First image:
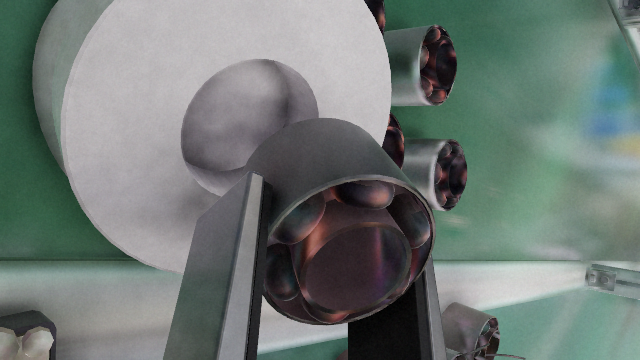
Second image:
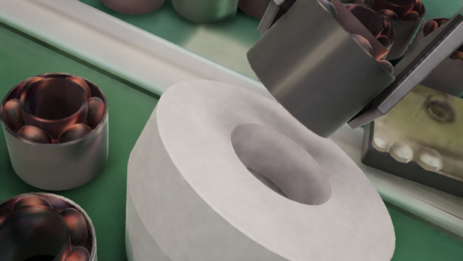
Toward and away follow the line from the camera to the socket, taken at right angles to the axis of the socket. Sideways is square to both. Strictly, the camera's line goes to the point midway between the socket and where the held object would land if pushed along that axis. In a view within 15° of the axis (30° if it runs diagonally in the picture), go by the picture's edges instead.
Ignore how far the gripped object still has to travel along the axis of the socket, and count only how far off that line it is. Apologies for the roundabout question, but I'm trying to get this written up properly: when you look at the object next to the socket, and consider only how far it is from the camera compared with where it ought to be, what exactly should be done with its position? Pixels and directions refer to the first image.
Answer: Move it closer to the camera

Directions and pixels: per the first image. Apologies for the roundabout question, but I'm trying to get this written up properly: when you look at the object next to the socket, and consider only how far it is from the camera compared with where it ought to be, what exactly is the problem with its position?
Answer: It's too far from the camera

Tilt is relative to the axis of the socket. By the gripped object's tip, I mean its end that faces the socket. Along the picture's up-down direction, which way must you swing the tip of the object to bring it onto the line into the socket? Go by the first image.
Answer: Downward

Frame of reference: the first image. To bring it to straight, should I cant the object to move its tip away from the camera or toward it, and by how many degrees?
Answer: Tip toward the camera, 8°
